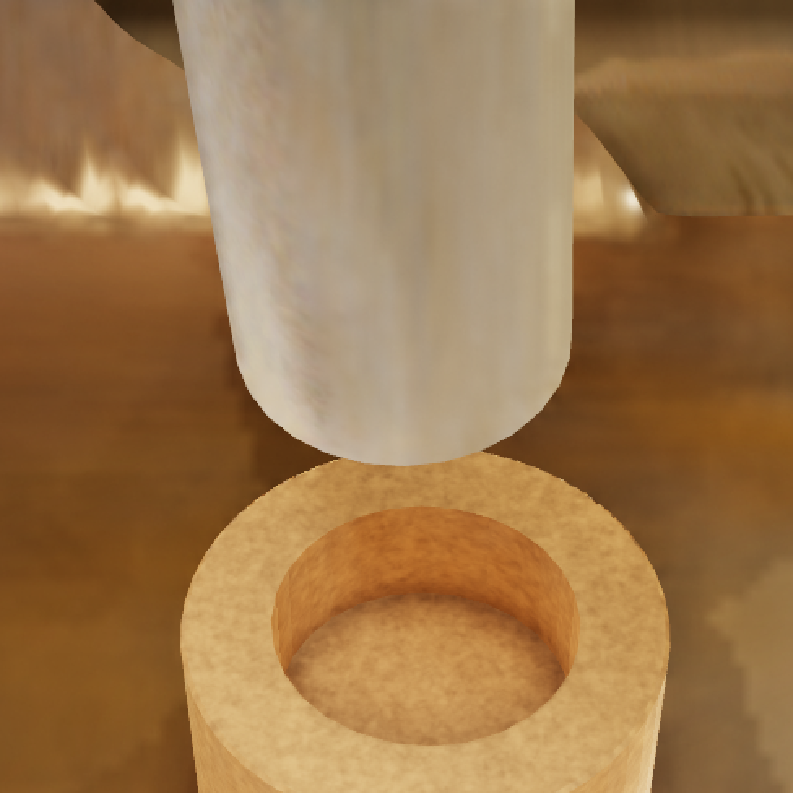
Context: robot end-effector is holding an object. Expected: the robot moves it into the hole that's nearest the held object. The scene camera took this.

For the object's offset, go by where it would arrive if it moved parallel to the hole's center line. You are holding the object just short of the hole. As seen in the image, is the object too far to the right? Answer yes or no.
No
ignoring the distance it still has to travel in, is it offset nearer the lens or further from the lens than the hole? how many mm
further from the lens, 4 mm
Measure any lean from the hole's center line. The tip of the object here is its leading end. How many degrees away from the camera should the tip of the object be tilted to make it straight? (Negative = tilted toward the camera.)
-6°
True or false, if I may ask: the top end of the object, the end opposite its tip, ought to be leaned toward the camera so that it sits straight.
False
